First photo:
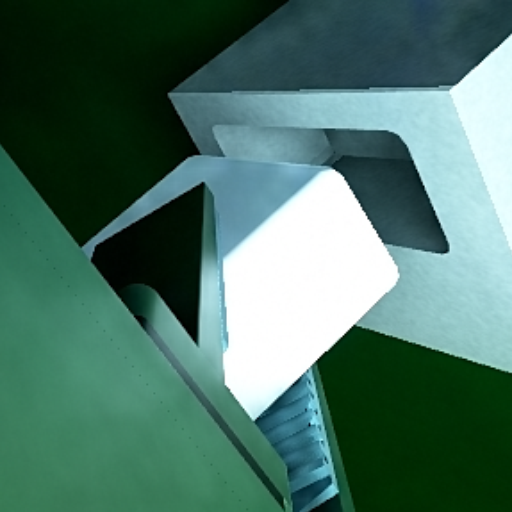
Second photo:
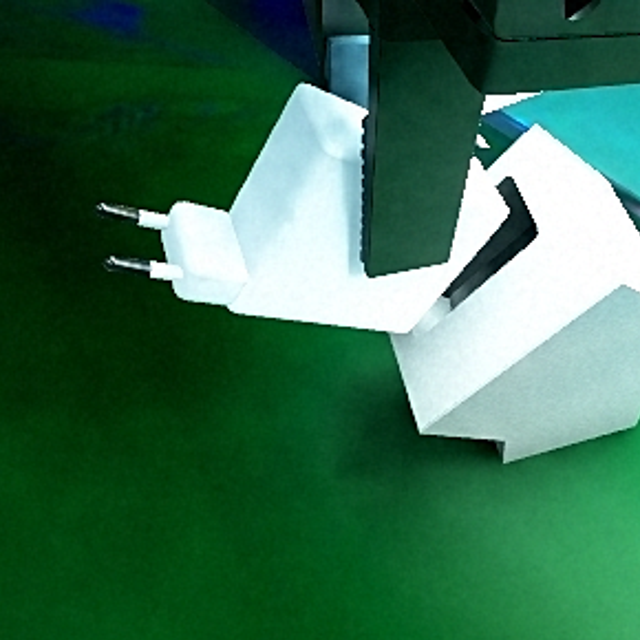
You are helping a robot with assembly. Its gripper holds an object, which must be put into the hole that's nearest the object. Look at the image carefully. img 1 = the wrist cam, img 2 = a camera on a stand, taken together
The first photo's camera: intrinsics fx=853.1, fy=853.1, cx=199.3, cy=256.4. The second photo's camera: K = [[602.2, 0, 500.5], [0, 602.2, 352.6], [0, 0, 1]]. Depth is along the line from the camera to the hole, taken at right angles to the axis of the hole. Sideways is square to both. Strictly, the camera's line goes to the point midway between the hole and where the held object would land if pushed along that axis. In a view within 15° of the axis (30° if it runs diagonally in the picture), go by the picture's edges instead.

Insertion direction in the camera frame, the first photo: [0.71, -0.62, 0.35]
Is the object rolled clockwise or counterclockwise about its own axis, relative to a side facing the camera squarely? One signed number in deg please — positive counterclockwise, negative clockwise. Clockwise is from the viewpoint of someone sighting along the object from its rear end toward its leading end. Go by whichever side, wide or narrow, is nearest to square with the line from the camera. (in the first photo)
-25
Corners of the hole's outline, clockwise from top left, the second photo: (395, 280), (510, 171), (541, 234), (415, 341)
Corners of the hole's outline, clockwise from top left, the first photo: (208, 124), (400, 130), (454, 256), (260, 220)
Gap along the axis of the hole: 8.6 mm
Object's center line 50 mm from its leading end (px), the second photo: (306, 214)
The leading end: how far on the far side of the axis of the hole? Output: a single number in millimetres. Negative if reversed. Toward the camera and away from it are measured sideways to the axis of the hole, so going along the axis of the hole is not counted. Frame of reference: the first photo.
-0.4
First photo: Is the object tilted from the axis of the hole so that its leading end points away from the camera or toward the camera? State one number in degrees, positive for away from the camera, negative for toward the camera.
-6
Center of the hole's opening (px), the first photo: (318, 183)
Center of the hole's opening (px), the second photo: (461, 259)
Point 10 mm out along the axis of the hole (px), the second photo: (440, 251)
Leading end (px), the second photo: (443, 250)
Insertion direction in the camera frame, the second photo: [0.62, 0.16, 0.76]
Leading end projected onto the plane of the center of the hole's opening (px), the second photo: (460, 258)
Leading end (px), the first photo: (288, 205)
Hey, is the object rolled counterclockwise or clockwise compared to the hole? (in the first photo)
Counterclockwise
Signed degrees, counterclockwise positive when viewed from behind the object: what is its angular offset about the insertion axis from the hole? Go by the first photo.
+5
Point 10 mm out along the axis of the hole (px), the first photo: (285, 212)
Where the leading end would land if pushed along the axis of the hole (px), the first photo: (316, 180)
